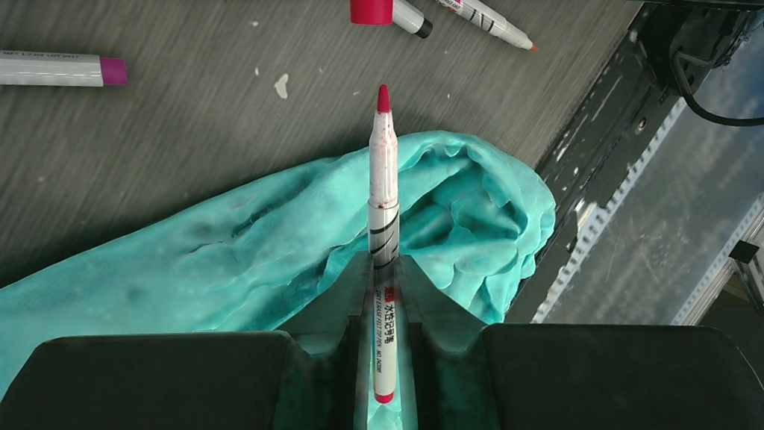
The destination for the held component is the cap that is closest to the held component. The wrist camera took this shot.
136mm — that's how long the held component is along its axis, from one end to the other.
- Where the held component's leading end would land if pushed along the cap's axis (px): (384,24)
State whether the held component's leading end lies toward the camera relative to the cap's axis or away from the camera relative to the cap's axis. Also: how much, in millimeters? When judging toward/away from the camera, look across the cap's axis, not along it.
Hard to tell from this view: somewhere between 13.0 mm toward and 1.0 mm away. I'd look again from closer, or from another side.
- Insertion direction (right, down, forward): [0.02, -0.88, -0.48]
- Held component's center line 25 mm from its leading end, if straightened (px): (381,171)
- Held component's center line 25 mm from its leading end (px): (383,169)
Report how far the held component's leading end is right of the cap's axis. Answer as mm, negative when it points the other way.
+3.3
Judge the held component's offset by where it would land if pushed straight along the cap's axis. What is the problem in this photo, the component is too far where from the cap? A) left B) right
B
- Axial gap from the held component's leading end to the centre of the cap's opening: 14.5 mm
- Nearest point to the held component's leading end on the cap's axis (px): (371,80)
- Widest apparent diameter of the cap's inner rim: 35 px
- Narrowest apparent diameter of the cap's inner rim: 3 px
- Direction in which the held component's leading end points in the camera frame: [0.00, -0.84, -0.54]
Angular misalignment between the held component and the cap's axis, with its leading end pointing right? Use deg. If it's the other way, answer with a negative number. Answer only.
-1.1
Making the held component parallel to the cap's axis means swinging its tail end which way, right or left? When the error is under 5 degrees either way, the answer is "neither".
neither
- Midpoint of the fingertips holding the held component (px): (382,248)
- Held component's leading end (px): (383,84)
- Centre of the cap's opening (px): (371,23)
